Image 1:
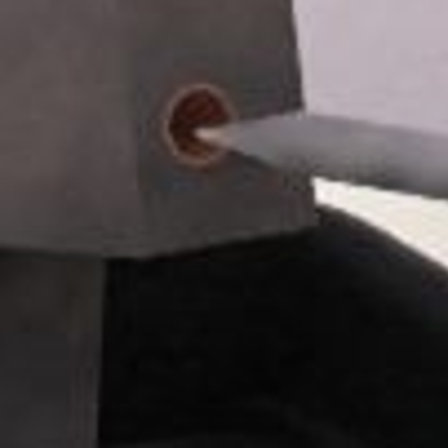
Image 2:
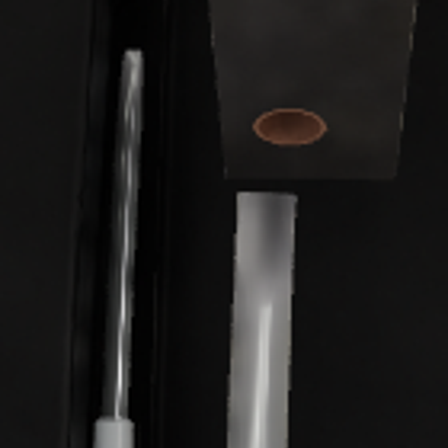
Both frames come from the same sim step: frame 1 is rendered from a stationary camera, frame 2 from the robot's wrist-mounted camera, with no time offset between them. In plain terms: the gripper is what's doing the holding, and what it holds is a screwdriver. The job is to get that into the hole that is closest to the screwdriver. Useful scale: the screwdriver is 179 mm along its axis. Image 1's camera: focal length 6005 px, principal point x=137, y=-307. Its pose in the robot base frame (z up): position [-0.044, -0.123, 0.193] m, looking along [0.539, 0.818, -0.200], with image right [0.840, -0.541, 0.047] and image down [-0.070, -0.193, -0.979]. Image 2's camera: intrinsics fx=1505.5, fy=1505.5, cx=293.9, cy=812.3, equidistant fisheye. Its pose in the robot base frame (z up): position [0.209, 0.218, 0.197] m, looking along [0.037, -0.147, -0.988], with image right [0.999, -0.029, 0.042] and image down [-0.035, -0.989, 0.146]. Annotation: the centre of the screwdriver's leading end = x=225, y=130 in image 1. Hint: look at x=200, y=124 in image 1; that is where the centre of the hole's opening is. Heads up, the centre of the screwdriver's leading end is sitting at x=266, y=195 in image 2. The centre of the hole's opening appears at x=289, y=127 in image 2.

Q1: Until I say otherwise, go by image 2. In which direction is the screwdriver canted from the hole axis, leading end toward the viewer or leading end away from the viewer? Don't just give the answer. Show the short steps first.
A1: Leading end at x=266, y=195
20 mm back along its center line: x=258, y=406
If it were straight, that would be at x=262, y=402
The difference has a component of 4.5 px away from the viewer
At about 4.14 px/mm, that's 4.5 / 4.14 = 1.1 mm
Its back end leans asin(1.1 / 20) = 3° that way, so its leading end points toward the viewer
Answer: toward
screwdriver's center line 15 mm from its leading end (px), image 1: x=322, y=146
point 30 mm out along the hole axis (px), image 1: x=399, y=134
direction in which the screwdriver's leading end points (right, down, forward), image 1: [-0.48, -0.02, 0.88]
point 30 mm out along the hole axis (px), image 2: x=284, y=434
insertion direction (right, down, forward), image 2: [0.01, -1.00, 0.09]
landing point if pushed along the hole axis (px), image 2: x=268, y=127
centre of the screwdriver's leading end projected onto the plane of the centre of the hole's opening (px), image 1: x=179, y=128
